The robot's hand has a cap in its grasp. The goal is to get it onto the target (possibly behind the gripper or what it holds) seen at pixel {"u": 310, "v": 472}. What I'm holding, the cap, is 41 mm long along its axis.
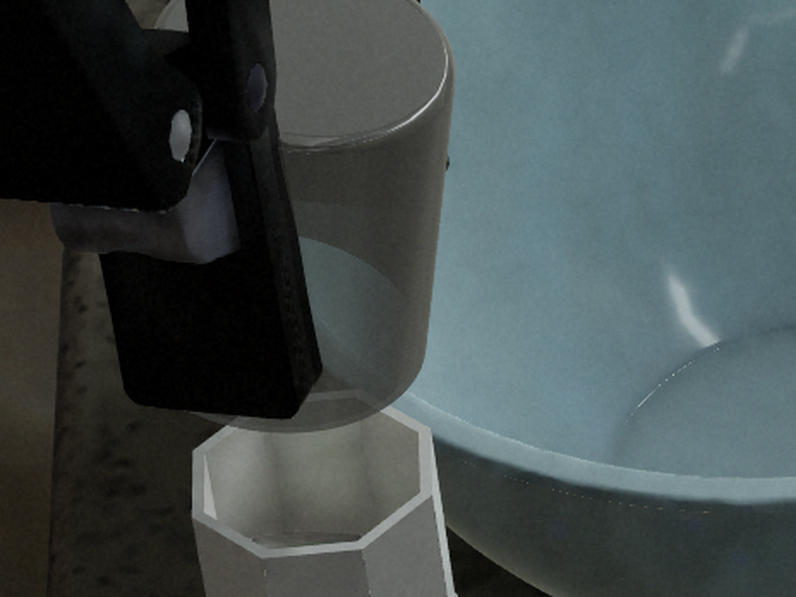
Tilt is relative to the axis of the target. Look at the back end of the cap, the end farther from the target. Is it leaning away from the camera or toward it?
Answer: Toward it
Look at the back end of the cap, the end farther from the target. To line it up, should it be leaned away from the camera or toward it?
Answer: Away
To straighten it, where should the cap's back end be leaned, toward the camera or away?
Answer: It should be leaned away from the camera.
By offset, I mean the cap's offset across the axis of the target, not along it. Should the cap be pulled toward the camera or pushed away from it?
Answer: pulled
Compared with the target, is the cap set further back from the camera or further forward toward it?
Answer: Further back
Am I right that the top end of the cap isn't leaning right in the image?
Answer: No
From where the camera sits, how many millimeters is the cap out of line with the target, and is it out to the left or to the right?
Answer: 1.8 mm, to the left
